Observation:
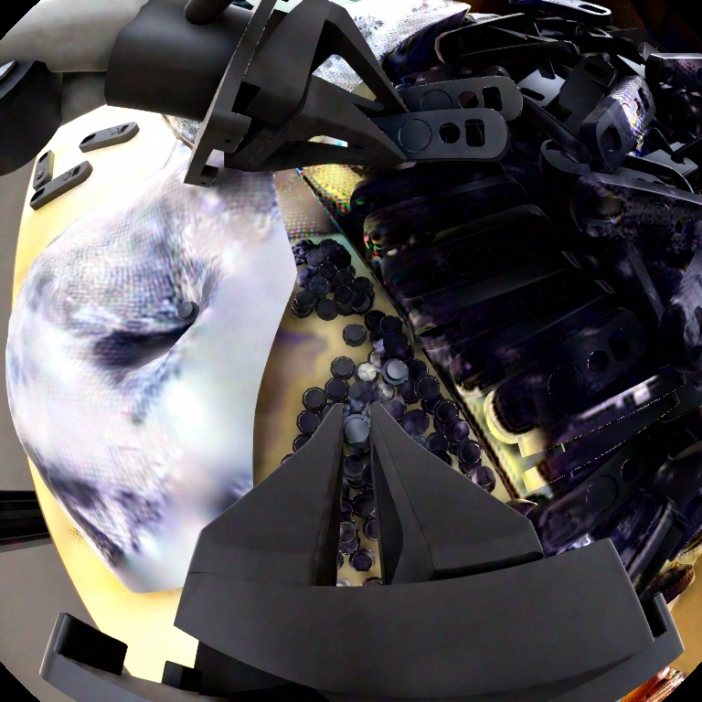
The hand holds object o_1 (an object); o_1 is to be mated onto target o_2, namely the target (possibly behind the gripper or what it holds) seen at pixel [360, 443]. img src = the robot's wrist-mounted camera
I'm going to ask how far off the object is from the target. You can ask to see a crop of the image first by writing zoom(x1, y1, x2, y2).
zoom(300, 380, 400, 480)
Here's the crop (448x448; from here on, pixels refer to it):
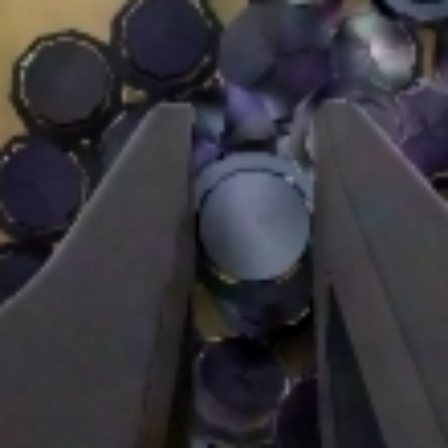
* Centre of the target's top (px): [272, 282]
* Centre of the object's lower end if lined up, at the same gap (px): [291, 274]
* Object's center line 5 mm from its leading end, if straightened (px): [255, 226]
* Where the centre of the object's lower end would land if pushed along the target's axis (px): [240, 246]
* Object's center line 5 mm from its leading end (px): [254, 225]
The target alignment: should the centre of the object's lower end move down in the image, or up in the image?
Down
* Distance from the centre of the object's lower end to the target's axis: 5.1 mm
